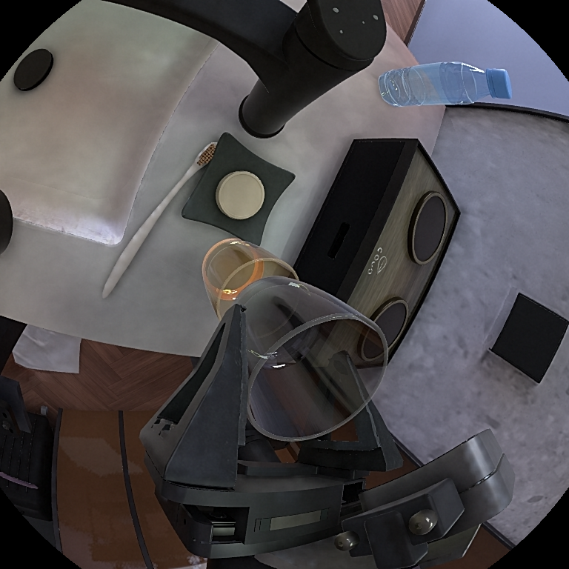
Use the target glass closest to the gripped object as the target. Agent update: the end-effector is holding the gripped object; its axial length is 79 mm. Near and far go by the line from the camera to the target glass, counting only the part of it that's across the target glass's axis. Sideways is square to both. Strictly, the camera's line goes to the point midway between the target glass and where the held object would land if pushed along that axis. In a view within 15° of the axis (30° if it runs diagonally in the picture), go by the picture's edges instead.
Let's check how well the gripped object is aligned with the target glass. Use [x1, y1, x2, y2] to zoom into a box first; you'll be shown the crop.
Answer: [190, 200, 400, 410]
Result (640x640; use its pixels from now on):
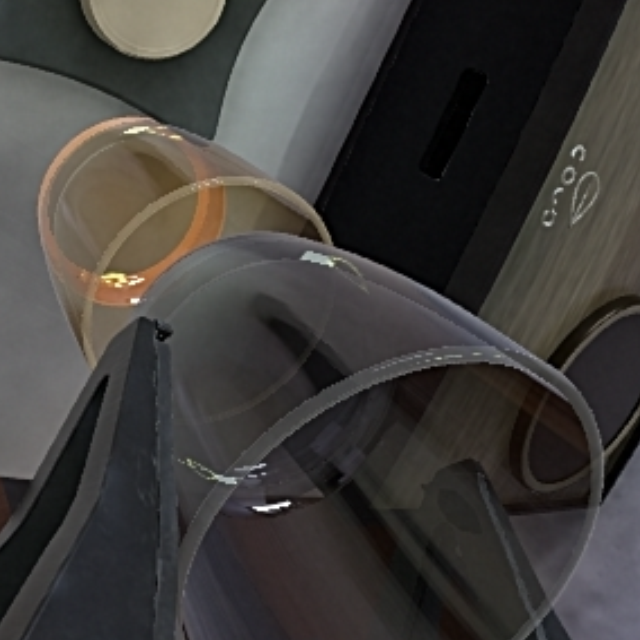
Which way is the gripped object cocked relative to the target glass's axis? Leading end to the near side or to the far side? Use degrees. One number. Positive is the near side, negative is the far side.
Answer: -13
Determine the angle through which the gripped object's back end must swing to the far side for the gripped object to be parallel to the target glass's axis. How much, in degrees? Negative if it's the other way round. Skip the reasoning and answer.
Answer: +13
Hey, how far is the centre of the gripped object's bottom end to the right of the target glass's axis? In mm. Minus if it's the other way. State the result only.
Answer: -2.1
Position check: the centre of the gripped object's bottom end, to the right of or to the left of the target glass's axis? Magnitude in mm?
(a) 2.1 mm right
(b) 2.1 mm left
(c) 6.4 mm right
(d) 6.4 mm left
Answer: b
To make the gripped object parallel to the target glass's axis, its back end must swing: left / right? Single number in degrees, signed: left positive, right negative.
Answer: -2
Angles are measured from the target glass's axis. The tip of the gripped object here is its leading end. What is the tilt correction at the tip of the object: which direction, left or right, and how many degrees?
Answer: Left, 2°
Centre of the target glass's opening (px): [218, 311]
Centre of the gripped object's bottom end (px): [250, 361]
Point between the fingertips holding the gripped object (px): [319, 418]
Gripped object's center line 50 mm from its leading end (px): [335, 475]
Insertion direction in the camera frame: [-0.48, -0.40, 0.78]
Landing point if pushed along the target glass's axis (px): [210, 314]
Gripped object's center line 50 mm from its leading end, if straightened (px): [372, 498]
